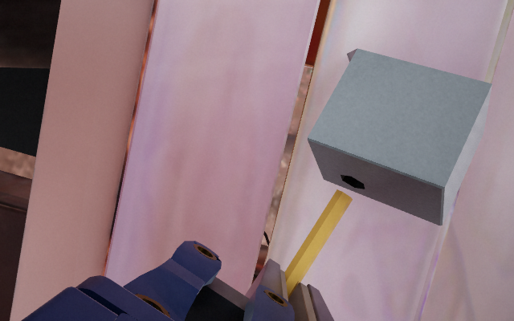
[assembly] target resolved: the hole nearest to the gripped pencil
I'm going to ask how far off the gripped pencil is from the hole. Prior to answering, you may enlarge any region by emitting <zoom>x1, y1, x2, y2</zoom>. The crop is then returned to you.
<zoom>250, 150, 380, 280</zoom>
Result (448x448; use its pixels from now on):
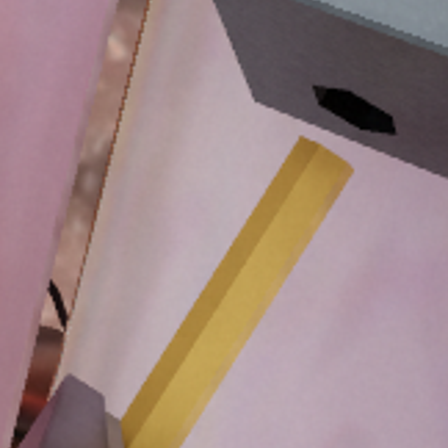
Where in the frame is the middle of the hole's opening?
(354, 110)
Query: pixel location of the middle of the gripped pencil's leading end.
(327, 152)
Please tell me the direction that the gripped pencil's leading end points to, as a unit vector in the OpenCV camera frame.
[0.54, -0.84, 0.08]
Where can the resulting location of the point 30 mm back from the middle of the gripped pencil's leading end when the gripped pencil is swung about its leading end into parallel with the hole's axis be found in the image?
(187, 422)
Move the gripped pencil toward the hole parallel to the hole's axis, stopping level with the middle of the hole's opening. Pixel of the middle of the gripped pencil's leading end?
(354, 100)
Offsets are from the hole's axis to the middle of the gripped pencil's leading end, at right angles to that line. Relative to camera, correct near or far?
Far
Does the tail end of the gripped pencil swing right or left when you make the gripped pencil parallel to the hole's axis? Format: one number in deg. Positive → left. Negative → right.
-5
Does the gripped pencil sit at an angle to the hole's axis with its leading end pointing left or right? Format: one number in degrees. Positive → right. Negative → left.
5
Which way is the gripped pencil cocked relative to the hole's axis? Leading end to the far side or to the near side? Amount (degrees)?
Near side, 11°
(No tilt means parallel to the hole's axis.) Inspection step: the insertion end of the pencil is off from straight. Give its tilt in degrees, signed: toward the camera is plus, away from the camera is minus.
11°
